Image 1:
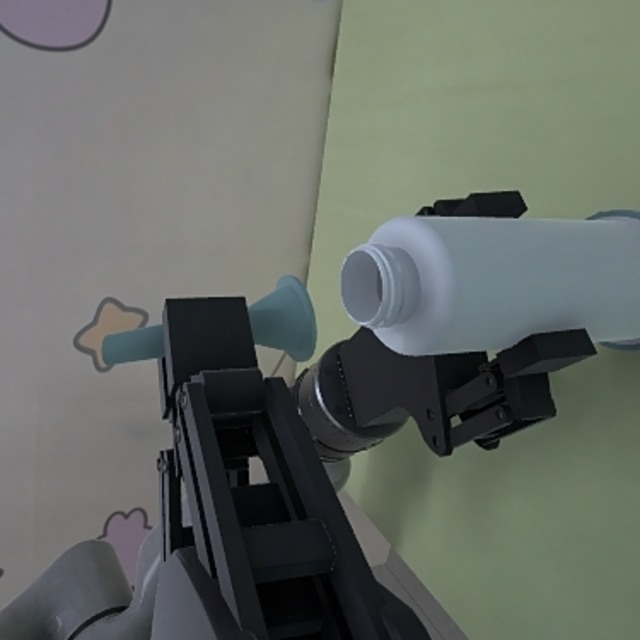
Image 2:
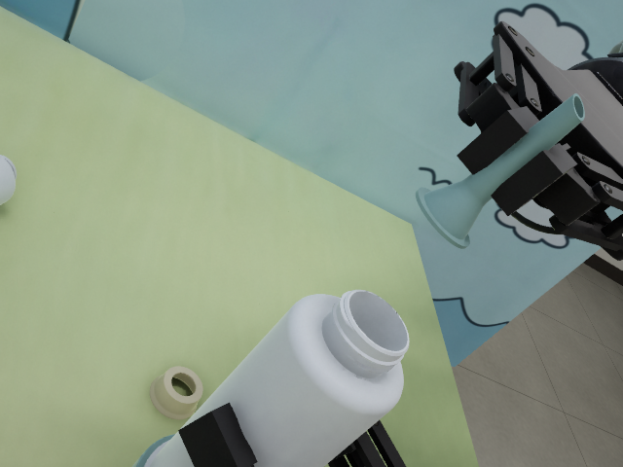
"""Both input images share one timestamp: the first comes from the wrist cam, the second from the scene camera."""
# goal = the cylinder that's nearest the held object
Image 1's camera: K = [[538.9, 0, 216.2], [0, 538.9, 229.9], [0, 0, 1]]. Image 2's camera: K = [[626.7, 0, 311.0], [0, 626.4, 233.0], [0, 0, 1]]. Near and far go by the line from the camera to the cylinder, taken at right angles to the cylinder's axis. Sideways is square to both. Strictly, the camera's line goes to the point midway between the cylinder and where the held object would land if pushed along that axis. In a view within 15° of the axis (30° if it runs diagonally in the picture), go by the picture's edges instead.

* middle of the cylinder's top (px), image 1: (359, 286)
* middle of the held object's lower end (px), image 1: (295, 317)
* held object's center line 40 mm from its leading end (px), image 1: (136, 345)
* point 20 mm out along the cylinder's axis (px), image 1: (299, 286)
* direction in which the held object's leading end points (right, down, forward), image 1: [0.95, -0.10, 0.31]
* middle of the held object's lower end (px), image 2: (441, 218)
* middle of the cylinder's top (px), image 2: (379, 320)
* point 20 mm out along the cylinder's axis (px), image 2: (423, 276)
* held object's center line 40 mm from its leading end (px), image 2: (557, 124)
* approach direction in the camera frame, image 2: [-0.56, 0.67, 0.50]
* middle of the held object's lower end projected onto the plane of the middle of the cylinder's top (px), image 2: (378, 283)
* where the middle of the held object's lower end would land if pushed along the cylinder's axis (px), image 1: (394, 314)

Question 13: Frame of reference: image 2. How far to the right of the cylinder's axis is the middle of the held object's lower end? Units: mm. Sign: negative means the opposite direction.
-7.8

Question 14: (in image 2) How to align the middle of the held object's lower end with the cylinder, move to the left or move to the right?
right

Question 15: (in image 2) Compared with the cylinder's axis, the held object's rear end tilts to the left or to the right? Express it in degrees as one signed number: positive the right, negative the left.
6

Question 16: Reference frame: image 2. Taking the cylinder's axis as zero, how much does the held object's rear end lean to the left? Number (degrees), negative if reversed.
-6

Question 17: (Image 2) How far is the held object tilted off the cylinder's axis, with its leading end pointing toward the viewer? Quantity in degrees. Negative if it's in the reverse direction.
4

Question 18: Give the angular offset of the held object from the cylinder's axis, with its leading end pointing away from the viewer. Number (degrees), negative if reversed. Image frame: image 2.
-4

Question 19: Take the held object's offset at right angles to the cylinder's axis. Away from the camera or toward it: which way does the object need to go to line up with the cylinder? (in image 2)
toward

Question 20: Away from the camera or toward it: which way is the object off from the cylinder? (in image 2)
away
